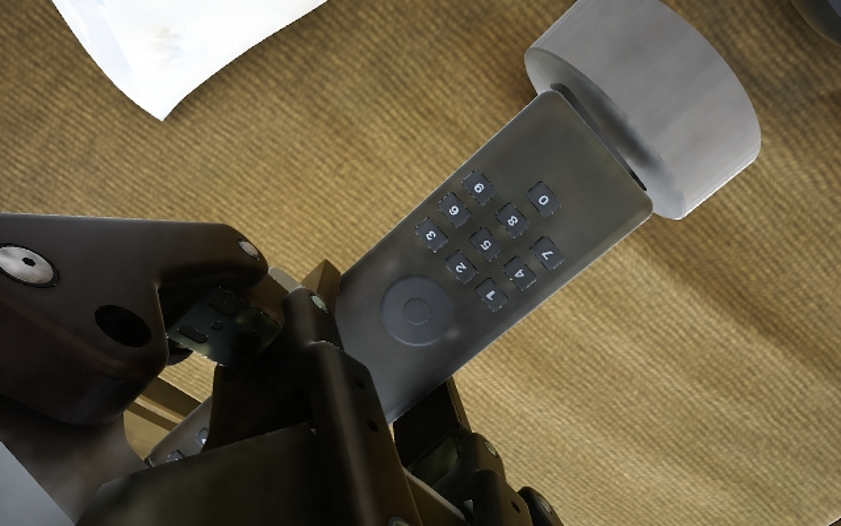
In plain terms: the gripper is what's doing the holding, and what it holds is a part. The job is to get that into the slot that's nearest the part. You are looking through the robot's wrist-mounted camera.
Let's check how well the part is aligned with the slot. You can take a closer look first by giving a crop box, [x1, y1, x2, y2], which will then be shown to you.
[290, 0, 810, 520]
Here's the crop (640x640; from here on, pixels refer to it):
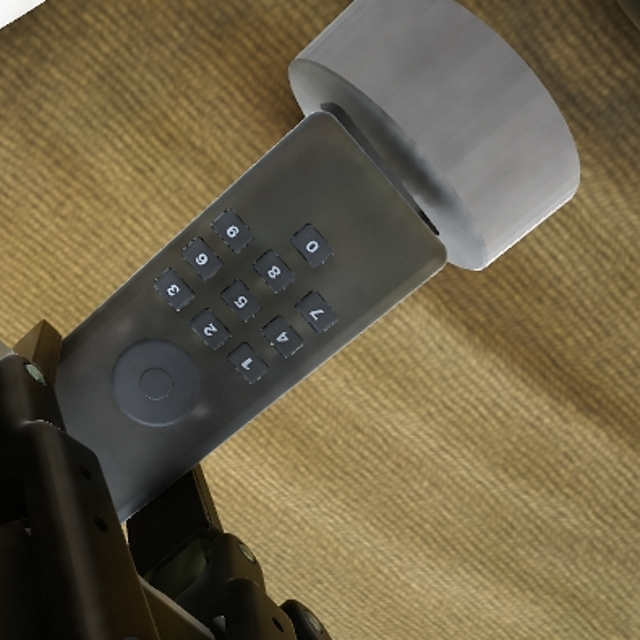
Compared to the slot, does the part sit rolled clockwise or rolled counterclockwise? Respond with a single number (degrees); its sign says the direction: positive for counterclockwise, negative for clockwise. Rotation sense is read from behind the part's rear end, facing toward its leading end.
12.4
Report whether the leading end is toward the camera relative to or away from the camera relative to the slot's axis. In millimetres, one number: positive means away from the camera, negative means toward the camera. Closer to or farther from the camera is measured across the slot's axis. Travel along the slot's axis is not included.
-26.0
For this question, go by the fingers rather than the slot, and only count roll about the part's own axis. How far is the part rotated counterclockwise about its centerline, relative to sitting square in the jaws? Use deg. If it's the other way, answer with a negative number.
13.0
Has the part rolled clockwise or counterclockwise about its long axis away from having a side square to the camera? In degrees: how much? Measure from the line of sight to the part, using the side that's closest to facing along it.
Clockwise, 7.5°
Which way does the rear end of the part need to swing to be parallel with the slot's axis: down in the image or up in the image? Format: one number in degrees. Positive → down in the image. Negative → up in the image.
0.8
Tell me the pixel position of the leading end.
(383, 181)
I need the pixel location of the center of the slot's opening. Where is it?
(379, 169)
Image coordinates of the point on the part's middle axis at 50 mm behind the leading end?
(217, 324)
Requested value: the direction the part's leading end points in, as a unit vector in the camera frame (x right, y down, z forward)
[0.74, -0.65, -0.21]
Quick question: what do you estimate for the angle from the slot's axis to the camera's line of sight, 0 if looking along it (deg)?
77.5°
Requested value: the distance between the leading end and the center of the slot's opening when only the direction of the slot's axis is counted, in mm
6.8 mm
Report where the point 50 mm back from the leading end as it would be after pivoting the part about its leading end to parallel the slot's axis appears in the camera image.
(218, 326)
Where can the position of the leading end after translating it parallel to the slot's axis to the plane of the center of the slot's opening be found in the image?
(408, 160)
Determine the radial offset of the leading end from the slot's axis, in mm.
26.2 mm
